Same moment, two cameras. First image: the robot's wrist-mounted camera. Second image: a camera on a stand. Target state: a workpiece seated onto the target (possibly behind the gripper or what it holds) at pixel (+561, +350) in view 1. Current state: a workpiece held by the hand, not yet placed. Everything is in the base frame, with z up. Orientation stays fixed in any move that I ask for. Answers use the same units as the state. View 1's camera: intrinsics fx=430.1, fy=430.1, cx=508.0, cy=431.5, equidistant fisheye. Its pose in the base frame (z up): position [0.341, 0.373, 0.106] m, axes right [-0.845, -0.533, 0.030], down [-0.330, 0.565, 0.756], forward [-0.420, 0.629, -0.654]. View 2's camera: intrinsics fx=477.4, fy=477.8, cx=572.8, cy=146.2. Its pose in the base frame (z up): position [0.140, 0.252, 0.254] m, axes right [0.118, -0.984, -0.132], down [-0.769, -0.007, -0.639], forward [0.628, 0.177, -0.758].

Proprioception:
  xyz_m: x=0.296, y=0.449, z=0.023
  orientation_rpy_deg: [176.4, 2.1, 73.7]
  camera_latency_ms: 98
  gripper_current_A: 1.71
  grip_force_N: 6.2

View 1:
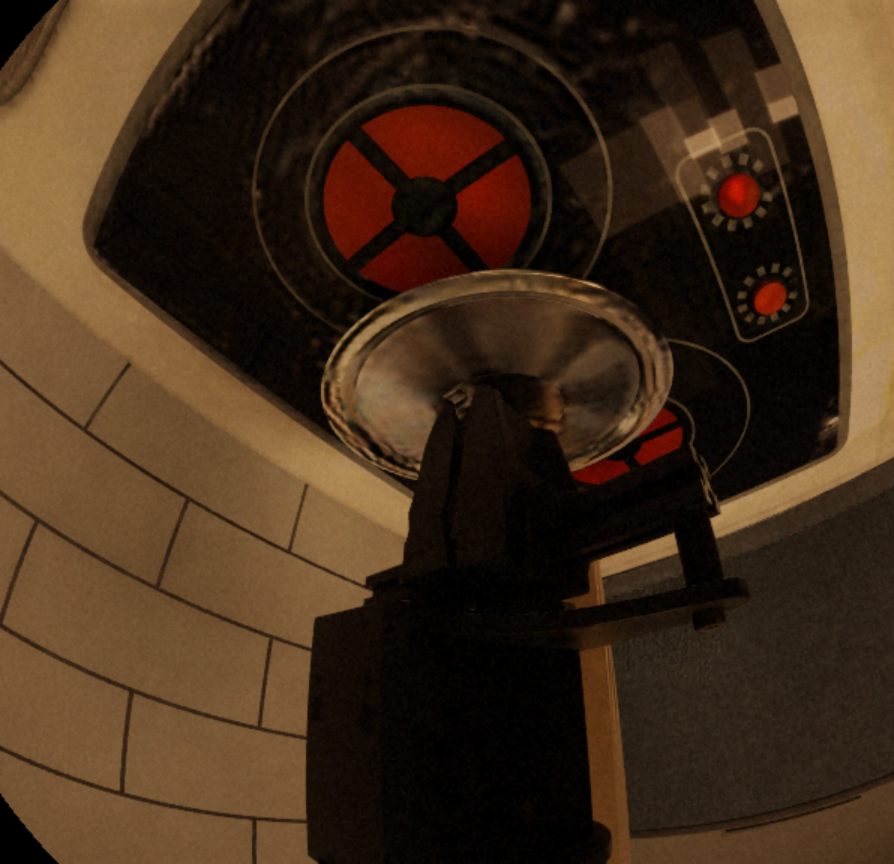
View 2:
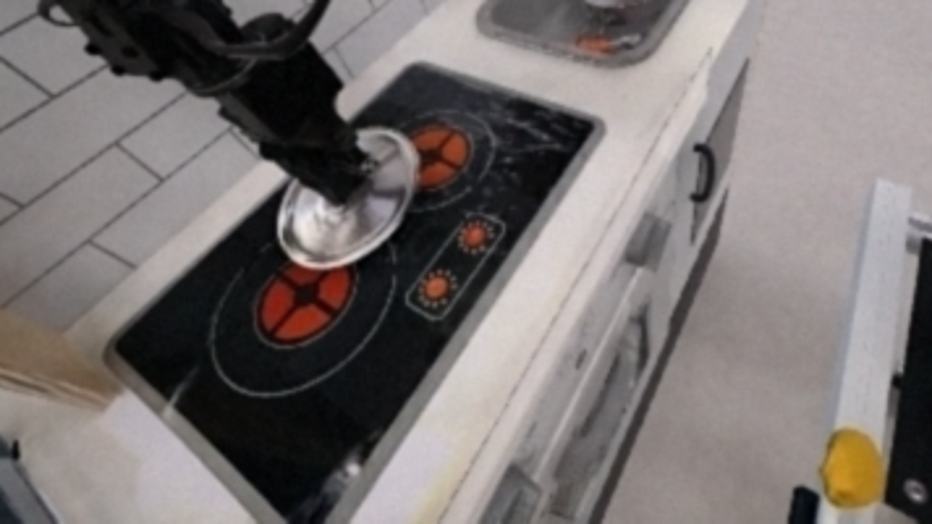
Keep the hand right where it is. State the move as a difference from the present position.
x=0.000, y=0.000, z=0.000
